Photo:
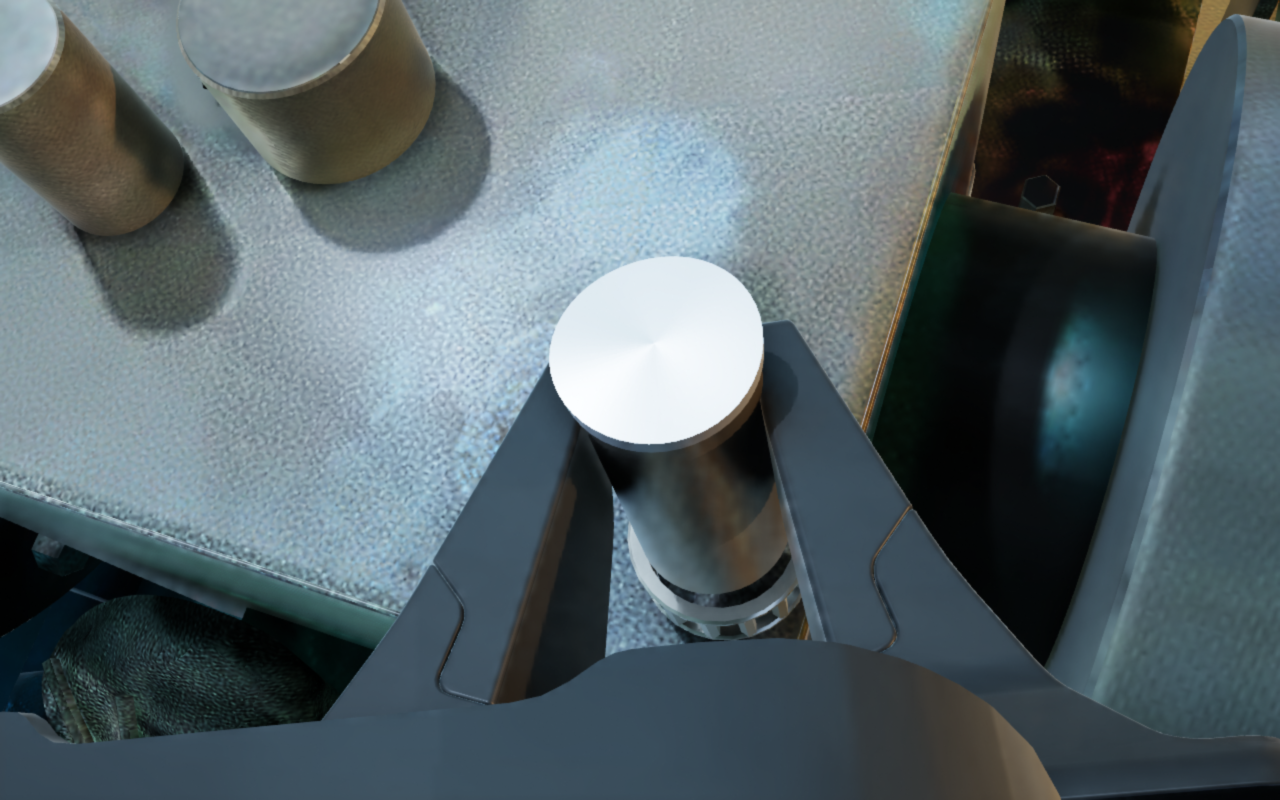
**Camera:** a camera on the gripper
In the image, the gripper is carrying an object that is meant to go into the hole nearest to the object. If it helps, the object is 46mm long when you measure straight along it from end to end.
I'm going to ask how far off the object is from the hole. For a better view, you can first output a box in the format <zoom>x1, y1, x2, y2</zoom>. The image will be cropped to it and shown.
<zoom>500, 250, 950, 700</zoom>
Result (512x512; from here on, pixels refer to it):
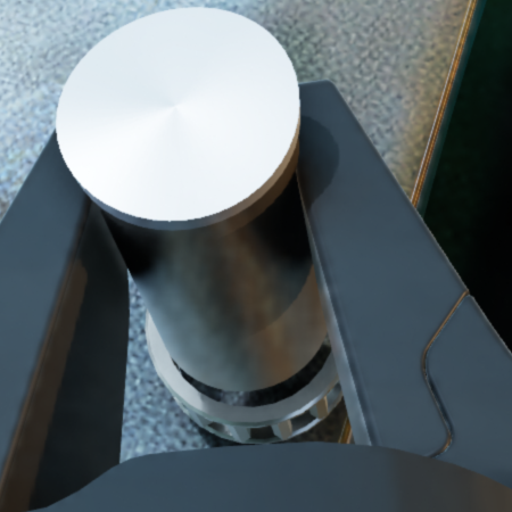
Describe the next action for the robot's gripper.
Swing the object's top 3 degrees to the right and 9 degrees toward the bottom of the picture, pivoting on its bottom. Then slide it straight in.
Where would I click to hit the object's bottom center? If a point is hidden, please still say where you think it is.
(244, 310)
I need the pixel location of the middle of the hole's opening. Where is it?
(248, 320)
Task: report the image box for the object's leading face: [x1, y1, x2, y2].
[159, 231, 332, 393]
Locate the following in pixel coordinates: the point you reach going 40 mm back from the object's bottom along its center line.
(186, 139)
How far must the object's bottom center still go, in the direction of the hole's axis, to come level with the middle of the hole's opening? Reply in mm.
Unclear when looking along the axis: about 0 to 19 mm. A look from the side would help.
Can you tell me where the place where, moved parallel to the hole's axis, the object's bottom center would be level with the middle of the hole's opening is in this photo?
(248, 322)
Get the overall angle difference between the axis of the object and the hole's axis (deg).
9 degrees
